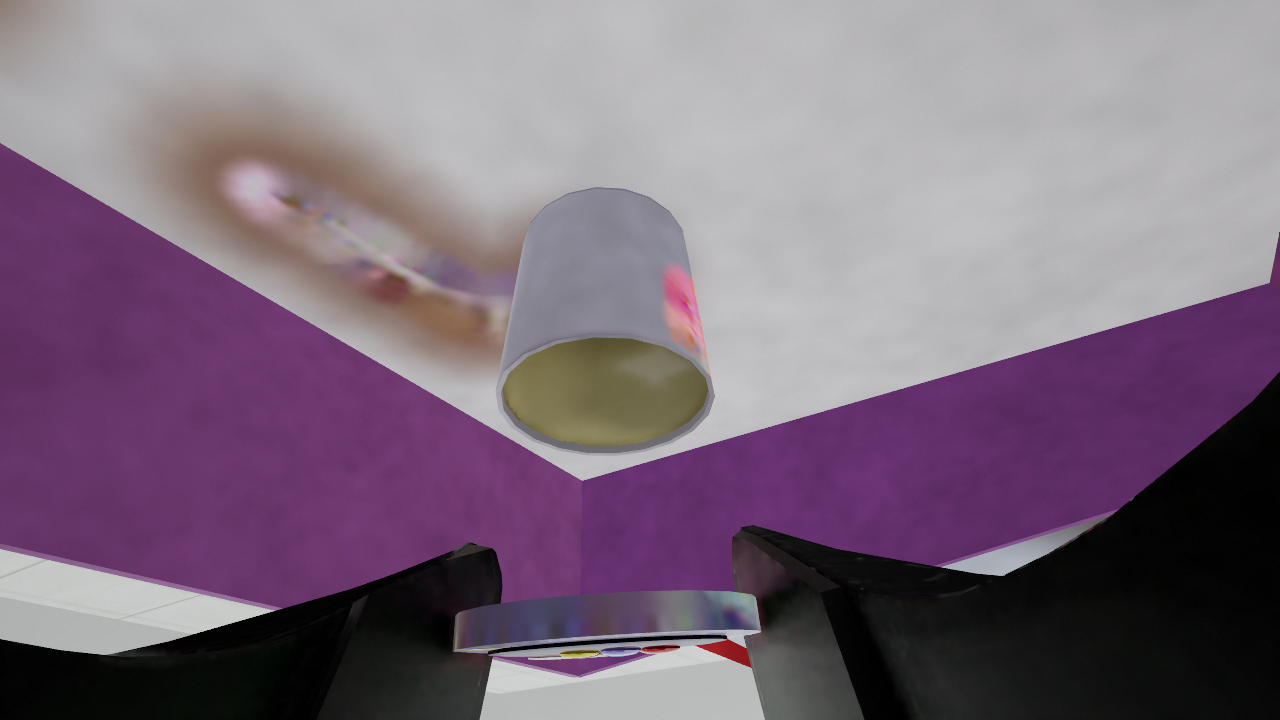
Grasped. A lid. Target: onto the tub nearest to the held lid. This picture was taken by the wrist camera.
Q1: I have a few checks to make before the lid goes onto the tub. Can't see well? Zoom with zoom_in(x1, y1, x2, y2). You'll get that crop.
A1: zoom_in(460, 290, 890, 720)
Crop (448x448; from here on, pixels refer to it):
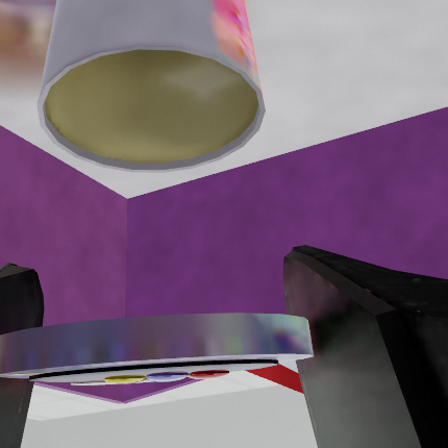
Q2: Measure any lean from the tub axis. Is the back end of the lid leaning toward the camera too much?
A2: No
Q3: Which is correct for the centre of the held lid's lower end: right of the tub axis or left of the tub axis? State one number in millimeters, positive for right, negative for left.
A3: 0.1
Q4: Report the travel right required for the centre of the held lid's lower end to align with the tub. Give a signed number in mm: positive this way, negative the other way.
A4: -0.1
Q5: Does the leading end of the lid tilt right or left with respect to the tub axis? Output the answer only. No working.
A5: Left
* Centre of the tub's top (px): [152, 118]
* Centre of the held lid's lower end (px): [154, 332]
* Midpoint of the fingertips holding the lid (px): [154, 251]
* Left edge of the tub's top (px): [78, 119]
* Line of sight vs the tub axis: 57°
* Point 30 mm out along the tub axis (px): [153, 270]
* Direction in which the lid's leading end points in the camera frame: [-0.06, -0.89, 0.45]
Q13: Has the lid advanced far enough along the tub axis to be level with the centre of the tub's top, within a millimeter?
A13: No
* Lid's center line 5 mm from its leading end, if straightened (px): [154, 367]
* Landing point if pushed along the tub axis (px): [153, 118]
